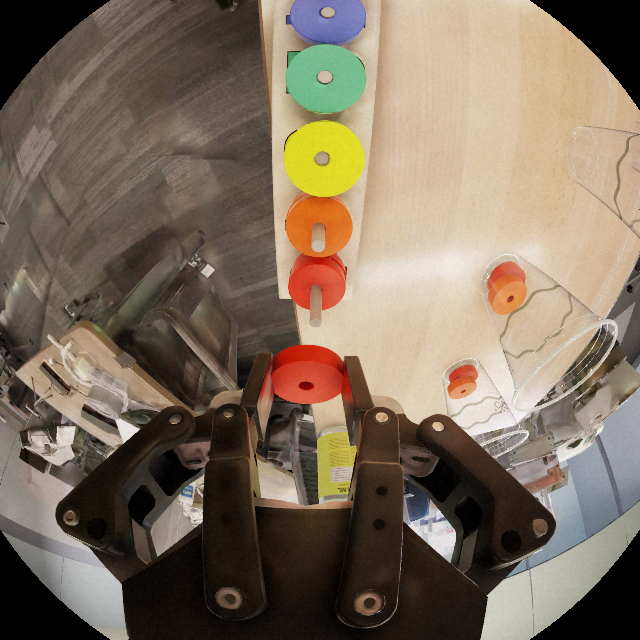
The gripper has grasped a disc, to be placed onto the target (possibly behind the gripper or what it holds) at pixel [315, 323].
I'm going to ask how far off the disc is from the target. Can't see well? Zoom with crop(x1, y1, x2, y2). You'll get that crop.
crop(240, 290, 350, 400)
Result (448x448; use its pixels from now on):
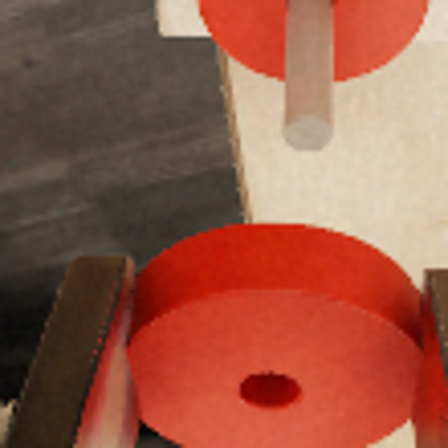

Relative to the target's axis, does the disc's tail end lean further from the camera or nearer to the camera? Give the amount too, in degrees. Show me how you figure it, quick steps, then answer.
Leading end at (275, 320)
10 mm back along its center line: (274, 387)
If it were straight, that would be at (273, 388)
The difference has a component of 0.9 px nearer to the camera
At about 4.59 px/mm, that's 0.9 / 4.59 = 0.2 mm
Its tail end leans asin(0.2 / 10) = 1° that way, so its leading end points further from the camera
Final answer: Nearer, 1°

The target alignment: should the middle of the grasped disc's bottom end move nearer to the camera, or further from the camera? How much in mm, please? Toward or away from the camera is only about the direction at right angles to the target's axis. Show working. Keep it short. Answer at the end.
Leading end at (275, 320), target at (308, 136)
Gap along the axis ≈ 24.5 mm
Pushed straight on, it lands at (279, 178)
Its miss has a component of 43.1 px further from the camera
Scale that way ≈ 5.22 px/mm
Offset = 43.1 / 5.22 = 8.3 mm
Final answer: Nearer, 8.3 mm

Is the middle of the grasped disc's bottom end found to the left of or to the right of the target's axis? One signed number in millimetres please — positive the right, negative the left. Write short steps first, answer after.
Leading end at (275, 320), target at (308, 136)
Gap along the axis ≈ 24.5 mm
Pushed straight on, it lands at (279, 178)
Its miss has a component of 27.9 px to the left
Scale that way ≈ 7.34 px/mm
Offset = 27.9 / 7.34 = 3.8 mm
Final answer: -3.8

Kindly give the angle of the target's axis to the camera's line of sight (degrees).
44°

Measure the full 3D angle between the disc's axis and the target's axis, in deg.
1°

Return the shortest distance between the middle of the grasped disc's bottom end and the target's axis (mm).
9.1 mm
